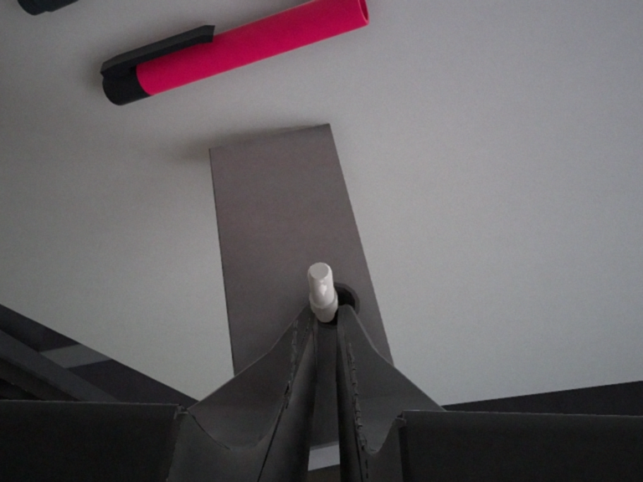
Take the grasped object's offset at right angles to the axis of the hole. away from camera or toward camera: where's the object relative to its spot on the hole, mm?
toward camera, 8.4 mm
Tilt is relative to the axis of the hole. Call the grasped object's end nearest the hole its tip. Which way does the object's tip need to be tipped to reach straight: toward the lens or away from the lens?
Toward the lens, by 2°.
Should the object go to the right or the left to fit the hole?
It should go to the right.
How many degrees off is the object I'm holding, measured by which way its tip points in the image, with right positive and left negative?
-2°
